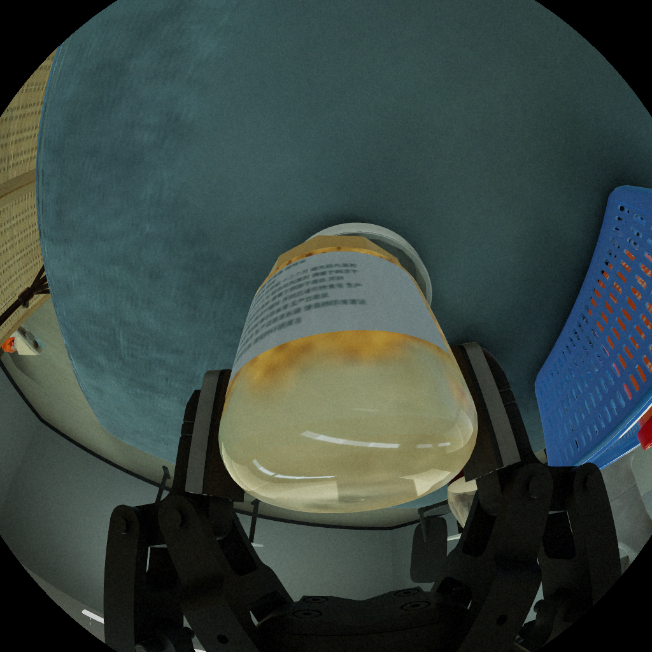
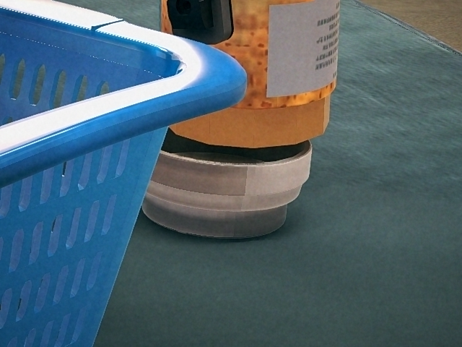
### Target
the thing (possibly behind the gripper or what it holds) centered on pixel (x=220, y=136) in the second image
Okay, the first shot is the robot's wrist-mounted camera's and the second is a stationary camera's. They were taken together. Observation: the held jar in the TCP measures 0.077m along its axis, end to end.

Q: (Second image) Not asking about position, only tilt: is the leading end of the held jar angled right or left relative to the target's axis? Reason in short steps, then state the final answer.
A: Leading end at (246, 120)
30 mm back along its center line: (248, 44)
If it were straight, that would be at (253, 44)
The difference has a component of 5.3 px left
At about 2.67 px/mm, that's 5.3 / 2.67 = 2.0 mm
Its rear end leans asin(2.0 / 30) = 4° that way, so its leading end points right
So: Right
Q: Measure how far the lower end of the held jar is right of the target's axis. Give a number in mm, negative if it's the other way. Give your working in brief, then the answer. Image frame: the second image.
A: Leading end at (246, 120), target at (220, 136)
Gap along the axis ≈ 5.8 mm
Pushed straight in, it lands at (245, 135)
Its miss has a component of 24.6 px right
Scale that way ≈ 2.63 px/mm
Offset = 24.6 / 2.63 = 9.4 mm
So: 9.4
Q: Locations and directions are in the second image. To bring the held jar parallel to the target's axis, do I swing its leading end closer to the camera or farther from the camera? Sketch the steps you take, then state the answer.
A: If it were straight, the held jar would be seen about 74° from end-on
It's seen about 72° from end-on
Its rear end leans 74 - 72 = 2° closer to the camera, so its leading end points farther from the camera
So: Closer
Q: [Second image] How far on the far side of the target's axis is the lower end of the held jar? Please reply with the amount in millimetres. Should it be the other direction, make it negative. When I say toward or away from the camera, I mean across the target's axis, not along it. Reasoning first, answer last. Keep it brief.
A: The second image: leading end at (246, 120), target at (220, 136)
The first image: leading end at (336, 303), target at (357, 305)
Let g be the gap along the axis, d the offset away from the second image's camera, and s the offset to the right in the second image
s ≈ 9.4 mm
In the second image it looks 6.8 mm out along the axis: 0.96 g + 0.29 d = 6.8
In the first image it looks -8.6 mm across the axis (right is positive): -0.88 d - 0.48 s = -8.6
Solving: g = 5.7 mm, d = 4.6 mm
So: 4.6
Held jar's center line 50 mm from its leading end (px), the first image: (346, 407)
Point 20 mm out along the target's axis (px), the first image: (359, 335)
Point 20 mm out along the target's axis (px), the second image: (224, 85)
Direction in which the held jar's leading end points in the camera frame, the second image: [-0.02, 0.94, 0.34]
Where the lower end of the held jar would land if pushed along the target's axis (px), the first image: (336, 296)
